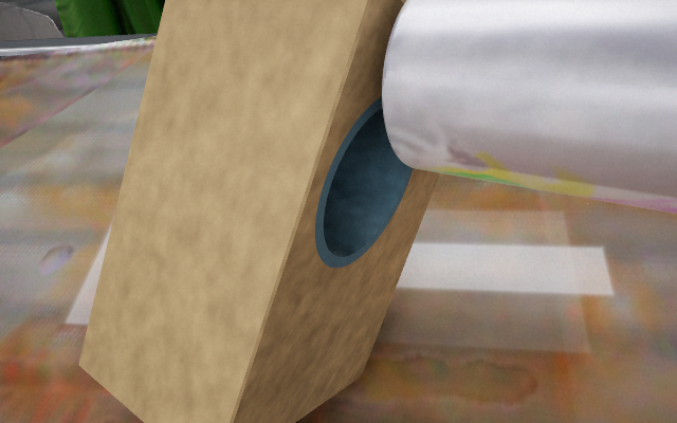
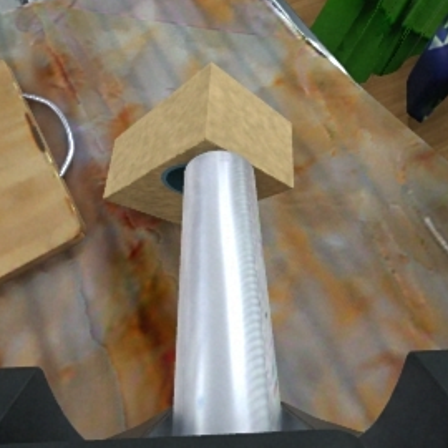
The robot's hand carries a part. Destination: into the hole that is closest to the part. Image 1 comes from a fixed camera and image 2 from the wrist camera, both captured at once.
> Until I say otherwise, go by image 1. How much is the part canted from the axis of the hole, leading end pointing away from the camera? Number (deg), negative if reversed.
+6

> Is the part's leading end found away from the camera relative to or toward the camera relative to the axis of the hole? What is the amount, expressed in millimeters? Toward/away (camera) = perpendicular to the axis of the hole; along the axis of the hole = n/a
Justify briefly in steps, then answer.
Image 1: leading end at (425, 79), hole at (372, 182)
Image 2: leading end at (219, 174), hole at (197, 181)
Let g be the gap along the axis, d the offset away from image 1's camera, and s the offset downward in image 1
s ≈ -27.6 mm
In image 1 it looks 1.6 mm out along the axis: 0.91 g + 0.4 d + 0.05 s = 1.6
In image 2 it looks 12.4 mm across the axis (right is positive): 0.75 d - 0.66 s = 12.4
Solving: g = 6.7 mm, d = -7.8 mm
Answer: toward, 7.8 mm

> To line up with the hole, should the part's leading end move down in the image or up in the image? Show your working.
Leading end at (425, 79), hole at (372, 182)
Gap along the axis ≈ 6.5 mm
Pushed straight in, it lands at (401, 71)
Its miss has a component of 113.8 px up in the image
Scale that way ≈ 4.13 px/mm
Offset = 113.8 / 4.13 = 27.6 mm
Answer: down
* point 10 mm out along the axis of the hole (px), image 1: (406, 197)
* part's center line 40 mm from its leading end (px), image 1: (618, 91)
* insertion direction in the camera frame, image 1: [-0.81, -0.39, 0.44]
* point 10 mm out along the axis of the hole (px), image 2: (196, 195)
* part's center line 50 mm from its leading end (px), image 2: (221, 248)
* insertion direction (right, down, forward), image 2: [0.05, -0.91, 0.40]
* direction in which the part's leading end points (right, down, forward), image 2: [-0.04, -0.81, 0.58]
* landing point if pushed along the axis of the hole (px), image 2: (219, 164)
